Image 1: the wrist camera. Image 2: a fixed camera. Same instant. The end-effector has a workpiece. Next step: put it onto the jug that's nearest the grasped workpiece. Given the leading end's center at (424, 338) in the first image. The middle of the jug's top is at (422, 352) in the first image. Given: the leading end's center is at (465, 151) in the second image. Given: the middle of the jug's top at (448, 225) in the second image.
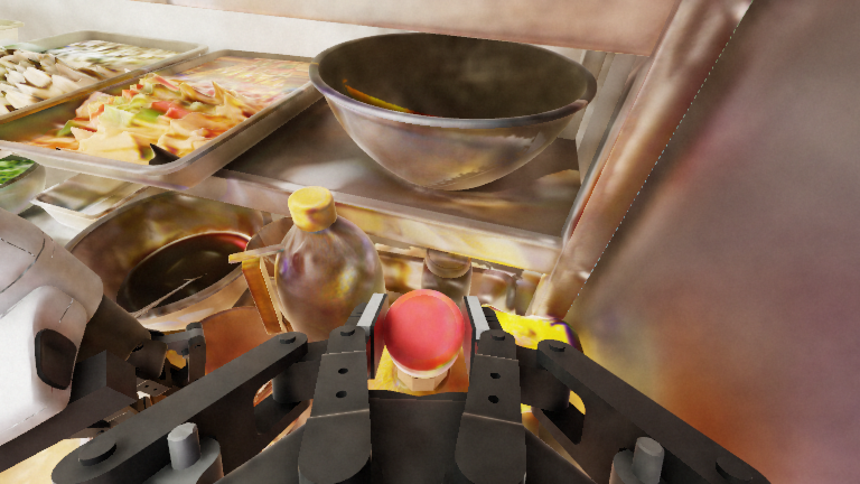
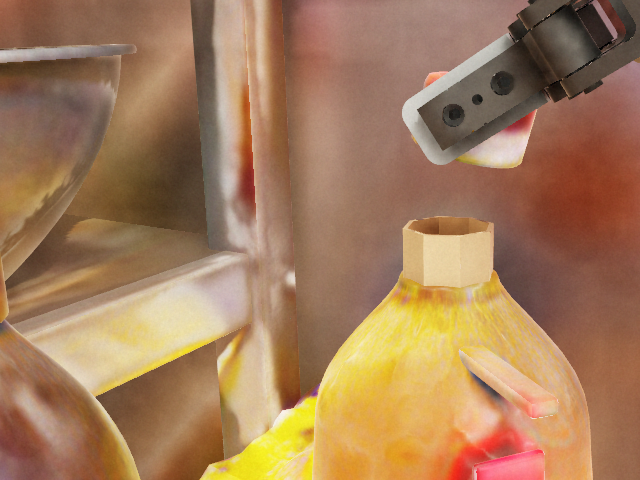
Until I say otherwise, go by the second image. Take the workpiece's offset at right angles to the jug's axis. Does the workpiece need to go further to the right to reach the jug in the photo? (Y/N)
N

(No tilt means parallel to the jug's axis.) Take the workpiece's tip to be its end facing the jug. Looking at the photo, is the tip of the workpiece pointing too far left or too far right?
It's pointing too far left.

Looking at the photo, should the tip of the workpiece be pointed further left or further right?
It should be pointed further right.

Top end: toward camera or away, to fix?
away

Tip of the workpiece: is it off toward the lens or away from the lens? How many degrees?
Away from the lens, 3°
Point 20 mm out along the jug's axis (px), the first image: (423, 333)
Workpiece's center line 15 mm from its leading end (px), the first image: (424, 330)
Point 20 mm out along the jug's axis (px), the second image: (448, 165)
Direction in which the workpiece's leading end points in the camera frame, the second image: [-0.20, 0.92, 0.34]
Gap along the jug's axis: 24.5 mm
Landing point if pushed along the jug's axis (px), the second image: (464, 226)
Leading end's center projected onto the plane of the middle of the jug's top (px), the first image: (423, 362)

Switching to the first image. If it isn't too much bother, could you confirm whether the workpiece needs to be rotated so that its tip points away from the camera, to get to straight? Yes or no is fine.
No

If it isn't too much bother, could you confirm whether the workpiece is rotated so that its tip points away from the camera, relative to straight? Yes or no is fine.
Yes

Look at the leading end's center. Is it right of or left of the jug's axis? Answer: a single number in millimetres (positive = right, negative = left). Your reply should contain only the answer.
+0.3

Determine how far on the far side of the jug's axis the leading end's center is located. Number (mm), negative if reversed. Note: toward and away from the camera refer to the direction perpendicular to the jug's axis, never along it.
-5.3

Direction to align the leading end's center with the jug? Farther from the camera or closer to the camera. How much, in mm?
5.3 mm farther
